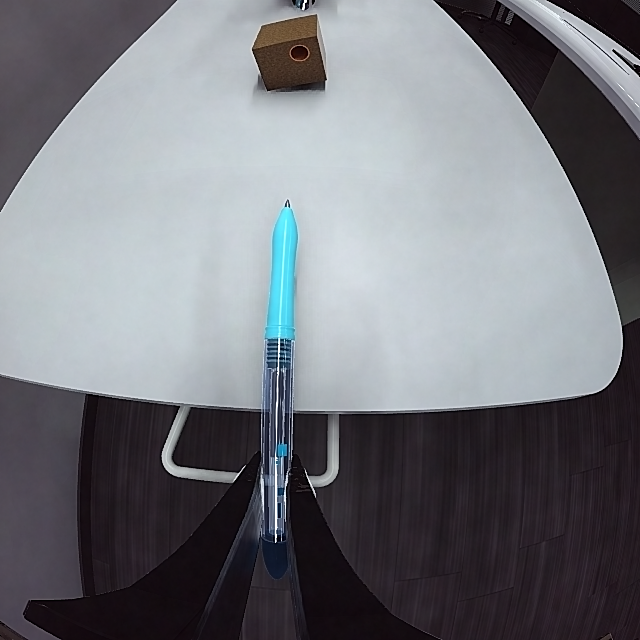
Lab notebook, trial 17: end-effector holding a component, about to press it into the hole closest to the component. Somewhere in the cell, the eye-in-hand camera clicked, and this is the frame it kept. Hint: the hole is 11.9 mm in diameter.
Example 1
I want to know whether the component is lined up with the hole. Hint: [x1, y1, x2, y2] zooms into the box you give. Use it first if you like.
[150, 0, 450, 300]
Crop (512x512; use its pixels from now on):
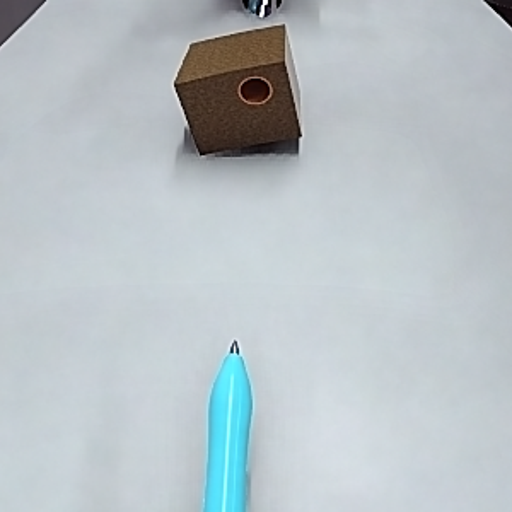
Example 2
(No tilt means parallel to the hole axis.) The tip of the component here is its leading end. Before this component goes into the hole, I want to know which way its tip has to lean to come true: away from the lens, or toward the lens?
Away from the lens
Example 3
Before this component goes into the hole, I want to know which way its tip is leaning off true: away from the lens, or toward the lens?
Toward the lens
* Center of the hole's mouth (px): (255, 90)
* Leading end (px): (235, 340)
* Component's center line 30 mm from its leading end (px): (226, 461)
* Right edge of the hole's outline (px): (270, 91)
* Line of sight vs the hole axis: 23 degrees
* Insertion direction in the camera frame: [-0.01, -0.94, 0.34]
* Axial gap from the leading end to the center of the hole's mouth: 142.8 mm
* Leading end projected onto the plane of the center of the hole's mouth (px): (256, 90)
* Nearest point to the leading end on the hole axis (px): (233, 340)
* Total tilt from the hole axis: 8 degrees
